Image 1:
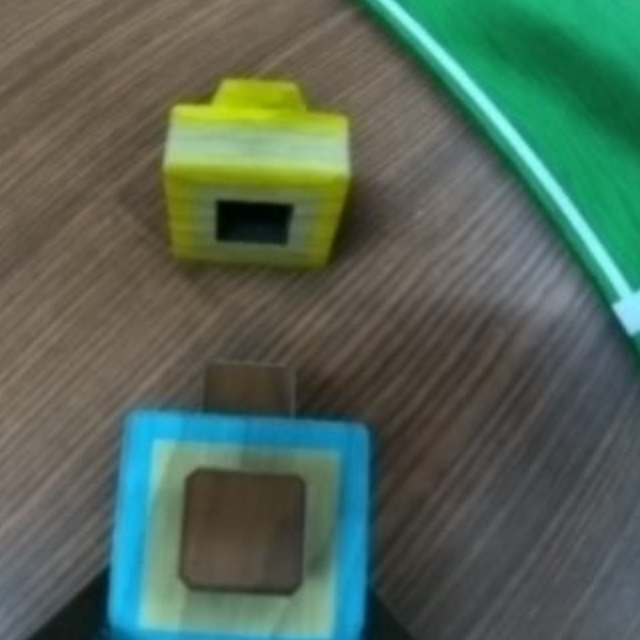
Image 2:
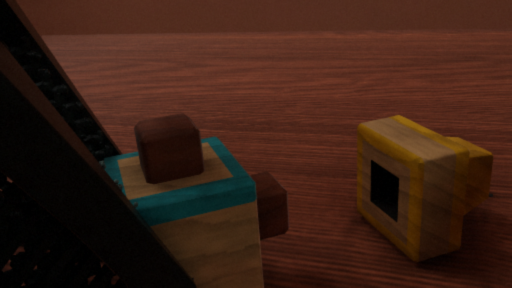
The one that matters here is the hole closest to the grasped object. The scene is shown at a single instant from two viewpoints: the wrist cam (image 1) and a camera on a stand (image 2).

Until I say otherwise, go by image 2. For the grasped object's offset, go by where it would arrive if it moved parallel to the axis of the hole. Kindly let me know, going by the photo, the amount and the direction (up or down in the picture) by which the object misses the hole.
Up, 4.1 mm
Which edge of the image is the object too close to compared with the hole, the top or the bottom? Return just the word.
top
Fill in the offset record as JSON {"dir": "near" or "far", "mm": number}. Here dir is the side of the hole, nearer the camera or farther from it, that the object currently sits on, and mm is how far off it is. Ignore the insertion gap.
{"dir": "near", "mm": 2.9}
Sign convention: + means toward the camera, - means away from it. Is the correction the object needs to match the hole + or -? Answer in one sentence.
The correction is -.
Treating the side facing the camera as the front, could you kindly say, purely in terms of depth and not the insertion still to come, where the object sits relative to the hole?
In front of it
